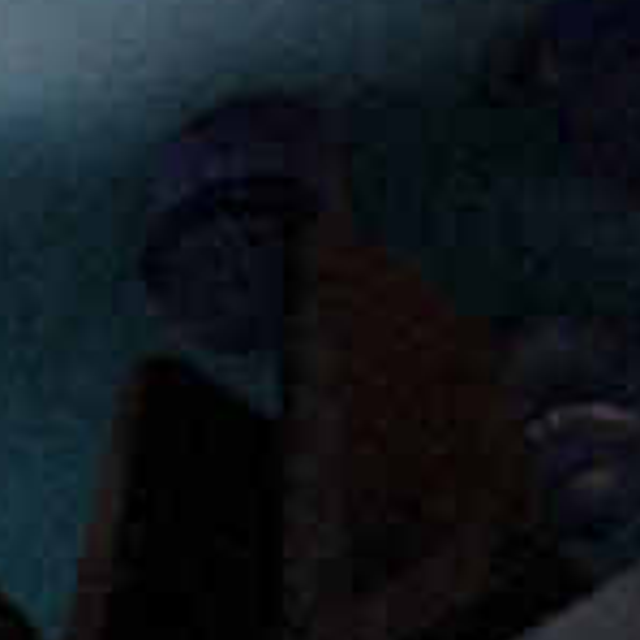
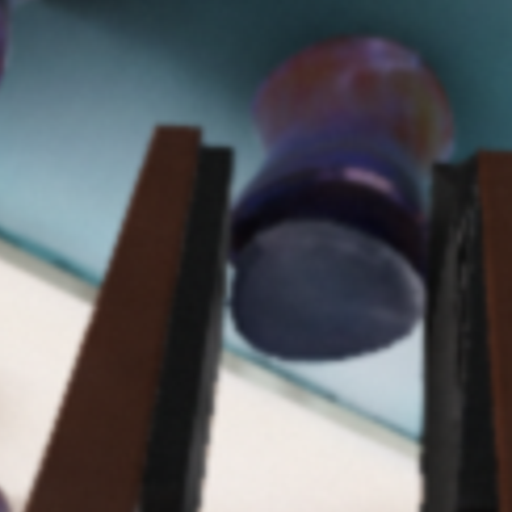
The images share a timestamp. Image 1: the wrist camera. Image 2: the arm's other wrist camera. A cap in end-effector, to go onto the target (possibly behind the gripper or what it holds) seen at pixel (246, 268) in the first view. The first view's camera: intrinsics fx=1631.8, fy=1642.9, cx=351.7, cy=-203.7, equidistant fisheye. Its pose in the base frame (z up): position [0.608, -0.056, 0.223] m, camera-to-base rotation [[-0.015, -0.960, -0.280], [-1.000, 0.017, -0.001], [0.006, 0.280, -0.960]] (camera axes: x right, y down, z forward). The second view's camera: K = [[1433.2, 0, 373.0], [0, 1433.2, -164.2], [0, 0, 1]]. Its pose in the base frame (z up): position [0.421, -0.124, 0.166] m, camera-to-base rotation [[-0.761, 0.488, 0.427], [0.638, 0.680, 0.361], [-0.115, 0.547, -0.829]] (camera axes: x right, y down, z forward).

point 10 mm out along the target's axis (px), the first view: (241, 318)
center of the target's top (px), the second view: (333, 252)
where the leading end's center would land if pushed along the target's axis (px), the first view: (247, 265)
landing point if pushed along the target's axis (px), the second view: (329, 253)
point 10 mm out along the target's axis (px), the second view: (319, 333)
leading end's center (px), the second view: (322, 289)
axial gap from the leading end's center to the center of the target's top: 4.7 mm
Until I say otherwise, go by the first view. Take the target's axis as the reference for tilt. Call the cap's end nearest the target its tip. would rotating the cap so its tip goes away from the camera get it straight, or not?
yes
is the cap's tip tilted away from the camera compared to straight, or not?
no
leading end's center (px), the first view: (245, 288)
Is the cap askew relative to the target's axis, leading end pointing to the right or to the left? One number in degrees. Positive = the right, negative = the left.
0
